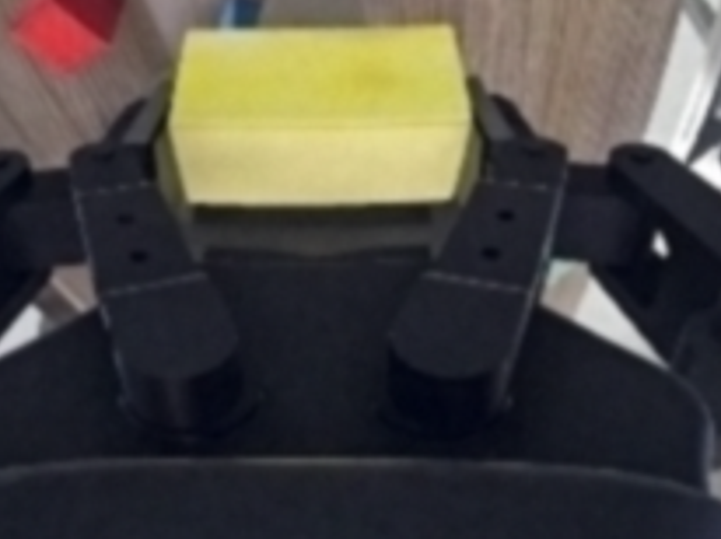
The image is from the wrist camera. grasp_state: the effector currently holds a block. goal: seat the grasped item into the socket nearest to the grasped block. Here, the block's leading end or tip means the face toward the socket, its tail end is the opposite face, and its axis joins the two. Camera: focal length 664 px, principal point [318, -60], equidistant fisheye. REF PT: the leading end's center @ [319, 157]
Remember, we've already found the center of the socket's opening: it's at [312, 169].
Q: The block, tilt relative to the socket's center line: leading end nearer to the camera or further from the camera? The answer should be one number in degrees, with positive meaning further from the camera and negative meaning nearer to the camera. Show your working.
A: If it were straight, the block would be seen about 36° from end-on
It's seen about 37° from end-on
Its tail end leans 37 - 36 = 1° further from the camera, so its leading end points nearer to the camera
So: -1
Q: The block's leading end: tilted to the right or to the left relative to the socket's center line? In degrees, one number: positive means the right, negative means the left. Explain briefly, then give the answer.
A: Leading end at [319, 157]
20 mm back along its center line: [317, 102]
If it were straight, that would be at [320, 102]
The difference has a component of 2.8 px to the left
At about 4.64 px/mm, that's 2.8 / 4.64 = 0.6 mm
Its tail end leans asin(0.6 / 20) = 2° that way, so its leading end points to the right
So: +2
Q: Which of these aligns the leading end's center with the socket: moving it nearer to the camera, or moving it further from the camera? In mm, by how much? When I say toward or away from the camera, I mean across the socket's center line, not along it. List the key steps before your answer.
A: Leading end at [319, 157], socket at [312, 169]
Gap along the axis ≈ 10.0 mm
Pushed straight in, it lands at [318, 180]
Its miss has a component of 10.5 px nearer to the camera
Scale that way ≈ 3.23 px/mm
Offset = 10.5 / 3.23 = 3.3 mm
So: further, 3.3 mm
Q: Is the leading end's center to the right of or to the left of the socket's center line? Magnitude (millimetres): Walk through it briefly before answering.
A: Leading end at [319, 157], socket at [312, 169]
Gap along the axis ≈ 10.0 mm
Pushed straight in, it lands at [318, 180]
Its miss has a component of 6.3 px to the right
Scale that way ≈ 4.0 px/mm
Offset = 6.3 / 4.0 = 1.6 mm
So: right, 1.6 mm
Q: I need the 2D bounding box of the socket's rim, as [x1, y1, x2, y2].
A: [177, 116, 447, 223]
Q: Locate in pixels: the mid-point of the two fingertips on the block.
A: [319, 121]
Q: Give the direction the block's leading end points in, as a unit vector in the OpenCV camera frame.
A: [0.02, 0.82, 0.57]
